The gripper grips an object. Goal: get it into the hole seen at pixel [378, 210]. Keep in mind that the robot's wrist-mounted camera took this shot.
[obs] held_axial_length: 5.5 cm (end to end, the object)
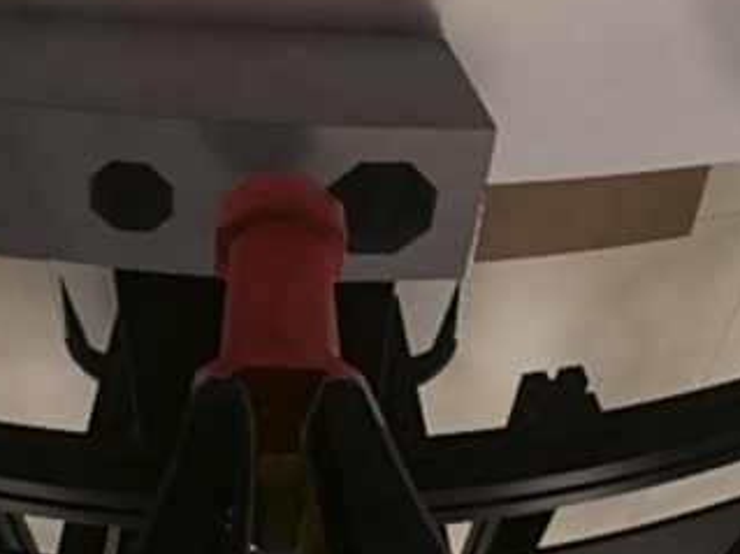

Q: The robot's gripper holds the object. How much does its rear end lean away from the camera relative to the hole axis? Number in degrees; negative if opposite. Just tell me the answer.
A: 0
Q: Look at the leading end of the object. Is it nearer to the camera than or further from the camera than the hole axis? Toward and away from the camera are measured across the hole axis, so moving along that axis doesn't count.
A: nearer
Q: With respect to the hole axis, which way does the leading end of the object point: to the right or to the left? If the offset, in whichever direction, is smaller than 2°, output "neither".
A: neither
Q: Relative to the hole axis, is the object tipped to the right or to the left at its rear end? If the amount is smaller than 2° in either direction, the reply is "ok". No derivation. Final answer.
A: ok
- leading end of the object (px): [279, 220]
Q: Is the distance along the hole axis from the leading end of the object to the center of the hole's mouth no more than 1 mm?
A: no
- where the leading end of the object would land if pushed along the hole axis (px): [278, 159]
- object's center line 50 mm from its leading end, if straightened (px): [283, 488]
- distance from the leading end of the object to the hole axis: 21.9 mm
